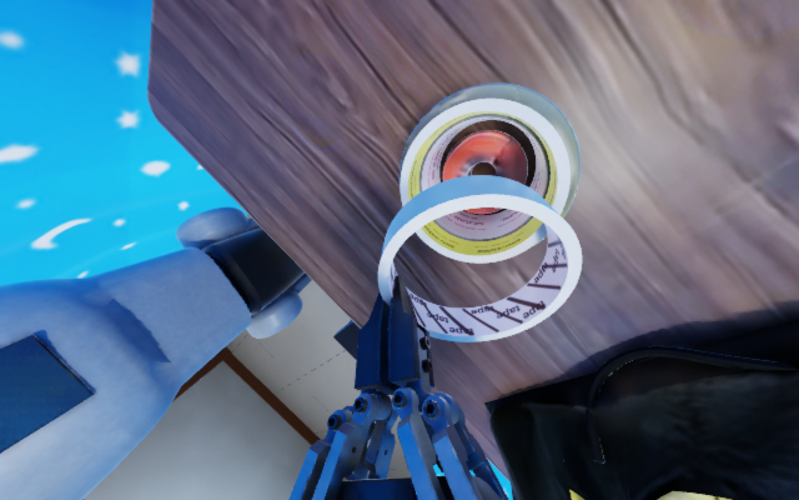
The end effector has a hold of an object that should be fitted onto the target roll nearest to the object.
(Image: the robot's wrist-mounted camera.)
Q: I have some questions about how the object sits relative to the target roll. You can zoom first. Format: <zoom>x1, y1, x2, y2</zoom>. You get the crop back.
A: <zoom>210, 0, 690, 480</zoom>
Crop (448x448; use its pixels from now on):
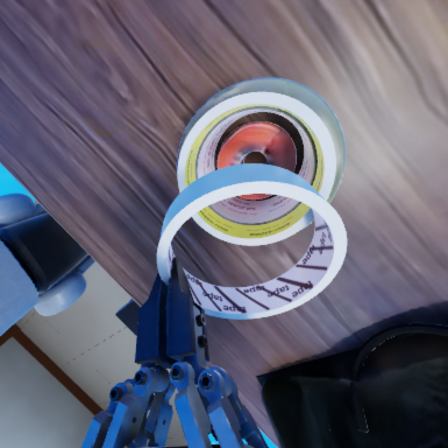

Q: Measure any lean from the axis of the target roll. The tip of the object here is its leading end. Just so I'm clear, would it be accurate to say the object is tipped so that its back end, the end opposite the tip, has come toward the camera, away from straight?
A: No

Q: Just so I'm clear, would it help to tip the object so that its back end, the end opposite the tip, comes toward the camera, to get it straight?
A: Yes

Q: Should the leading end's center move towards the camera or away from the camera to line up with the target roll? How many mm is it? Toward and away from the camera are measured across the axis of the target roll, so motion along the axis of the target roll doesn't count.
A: Towards, 31.6 mm

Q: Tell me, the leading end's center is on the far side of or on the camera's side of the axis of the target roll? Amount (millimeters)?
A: Far side, 31.6 mm

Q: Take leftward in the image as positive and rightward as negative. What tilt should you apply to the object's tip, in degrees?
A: -19°

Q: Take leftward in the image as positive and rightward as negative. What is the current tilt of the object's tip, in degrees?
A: 19°

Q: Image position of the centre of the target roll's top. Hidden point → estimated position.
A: (246, 179)

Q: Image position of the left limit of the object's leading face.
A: (162, 229)

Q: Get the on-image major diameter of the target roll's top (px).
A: 162 px

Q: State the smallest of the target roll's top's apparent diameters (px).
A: 149 px

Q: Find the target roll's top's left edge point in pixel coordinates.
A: (178, 160)

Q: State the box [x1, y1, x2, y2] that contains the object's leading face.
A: [162, 163, 325, 292]

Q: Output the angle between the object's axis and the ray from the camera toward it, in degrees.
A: 39 degrees

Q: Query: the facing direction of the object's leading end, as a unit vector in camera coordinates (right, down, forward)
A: [0.07, -0.59, 0.81]

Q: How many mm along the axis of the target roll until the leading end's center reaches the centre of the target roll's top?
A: Can't tell exactly from nearly end-on: probably 9 to 26 mm. A look from the side would help.

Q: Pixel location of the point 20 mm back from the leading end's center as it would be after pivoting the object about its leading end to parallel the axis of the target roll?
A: (234, 257)

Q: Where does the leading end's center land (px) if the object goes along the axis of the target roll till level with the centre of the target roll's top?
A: (243, 226)

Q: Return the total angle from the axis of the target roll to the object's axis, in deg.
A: 20 degrees
